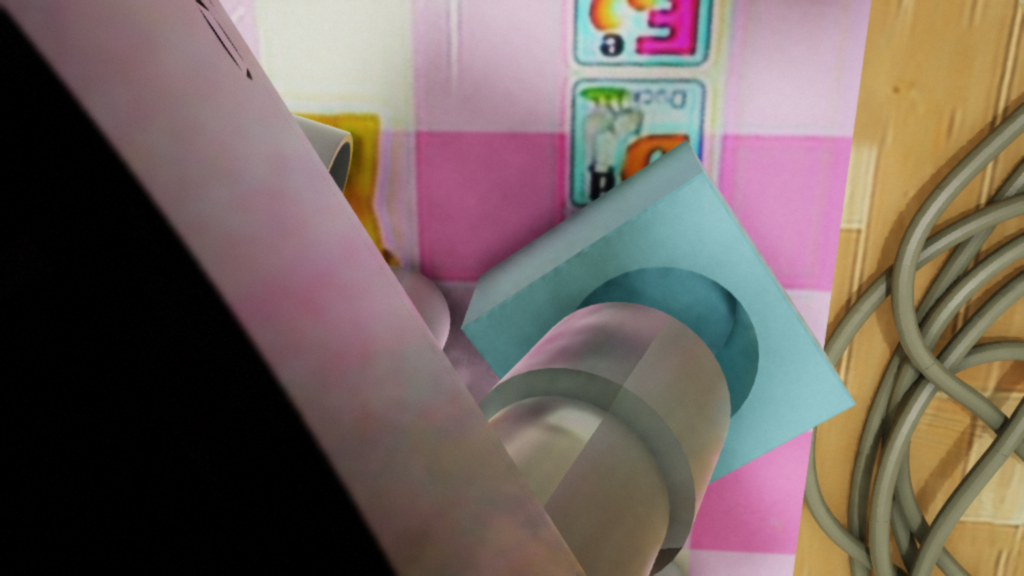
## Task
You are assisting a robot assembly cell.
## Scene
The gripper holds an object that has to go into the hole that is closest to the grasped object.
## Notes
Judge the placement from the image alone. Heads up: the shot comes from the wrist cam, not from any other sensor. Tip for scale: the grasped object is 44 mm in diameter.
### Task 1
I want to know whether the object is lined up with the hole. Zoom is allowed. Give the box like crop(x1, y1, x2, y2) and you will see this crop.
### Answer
crop(500, 116, 960, 576)
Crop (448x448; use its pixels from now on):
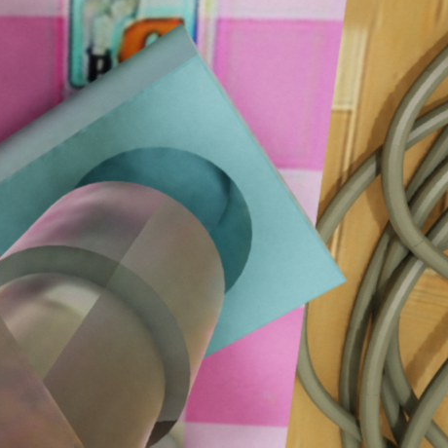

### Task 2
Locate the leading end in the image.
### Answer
(123, 275)

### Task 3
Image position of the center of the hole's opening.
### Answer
(154, 237)

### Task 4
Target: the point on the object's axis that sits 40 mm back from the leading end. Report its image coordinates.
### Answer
(64, 365)

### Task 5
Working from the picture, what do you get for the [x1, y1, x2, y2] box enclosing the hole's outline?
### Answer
[58, 147, 251, 321]

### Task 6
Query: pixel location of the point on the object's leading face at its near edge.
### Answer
(112, 180)

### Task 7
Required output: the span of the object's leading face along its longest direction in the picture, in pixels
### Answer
203 px

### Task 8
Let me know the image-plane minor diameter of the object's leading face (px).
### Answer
174 px

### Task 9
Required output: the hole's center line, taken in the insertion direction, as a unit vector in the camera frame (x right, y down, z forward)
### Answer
[0.08, -0.34, 0.94]

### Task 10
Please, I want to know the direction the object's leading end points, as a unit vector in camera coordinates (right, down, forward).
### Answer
[0.38, -0.30, 0.88]

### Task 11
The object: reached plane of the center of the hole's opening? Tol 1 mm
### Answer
no

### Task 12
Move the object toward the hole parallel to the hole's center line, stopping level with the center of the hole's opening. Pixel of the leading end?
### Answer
(119, 230)

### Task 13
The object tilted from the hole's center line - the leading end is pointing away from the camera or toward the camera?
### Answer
away

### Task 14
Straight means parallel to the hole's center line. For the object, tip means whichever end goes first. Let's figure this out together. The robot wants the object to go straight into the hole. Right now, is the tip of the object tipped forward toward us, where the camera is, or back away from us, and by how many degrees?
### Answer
Back away from us, 4 degrees.

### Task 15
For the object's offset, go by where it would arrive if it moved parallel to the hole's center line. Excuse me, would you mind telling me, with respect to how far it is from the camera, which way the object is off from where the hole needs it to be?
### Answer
Too near the camera

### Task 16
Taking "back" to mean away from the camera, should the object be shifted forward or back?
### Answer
back

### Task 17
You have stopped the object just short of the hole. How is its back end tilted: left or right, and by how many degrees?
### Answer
Left, 17°

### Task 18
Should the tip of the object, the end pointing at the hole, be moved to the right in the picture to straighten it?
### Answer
No
